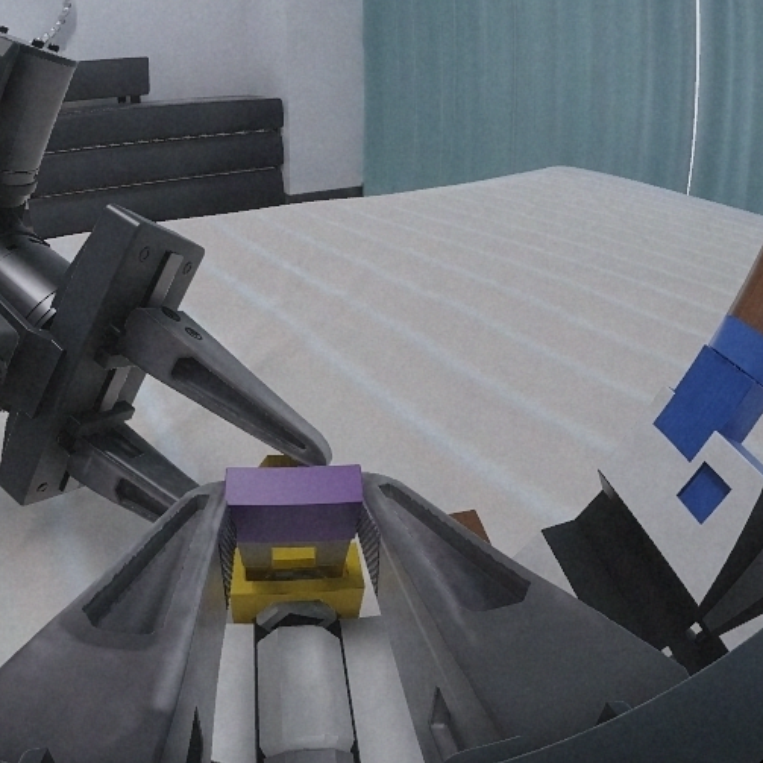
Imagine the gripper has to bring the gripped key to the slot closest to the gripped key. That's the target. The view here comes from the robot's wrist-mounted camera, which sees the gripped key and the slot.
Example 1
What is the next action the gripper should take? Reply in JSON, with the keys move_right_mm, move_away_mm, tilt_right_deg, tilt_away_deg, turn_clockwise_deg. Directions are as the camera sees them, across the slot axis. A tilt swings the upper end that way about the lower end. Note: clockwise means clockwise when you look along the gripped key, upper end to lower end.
{"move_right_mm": 0.4, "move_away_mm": -0.3, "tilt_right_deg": 0, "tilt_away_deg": 15, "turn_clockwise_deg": -2}
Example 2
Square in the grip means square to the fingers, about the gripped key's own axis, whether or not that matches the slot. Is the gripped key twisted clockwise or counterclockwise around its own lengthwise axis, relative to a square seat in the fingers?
clockwise
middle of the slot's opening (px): (295, 569)
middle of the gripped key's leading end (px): (293, 563)
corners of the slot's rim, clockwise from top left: (244, 560), (344, 556), (348, 576), (244, 581)
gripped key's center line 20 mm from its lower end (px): (293, 533)
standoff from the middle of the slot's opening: 2.4 mm
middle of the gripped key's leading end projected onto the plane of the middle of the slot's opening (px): (293, 568)
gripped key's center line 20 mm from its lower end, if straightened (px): (294, 513)
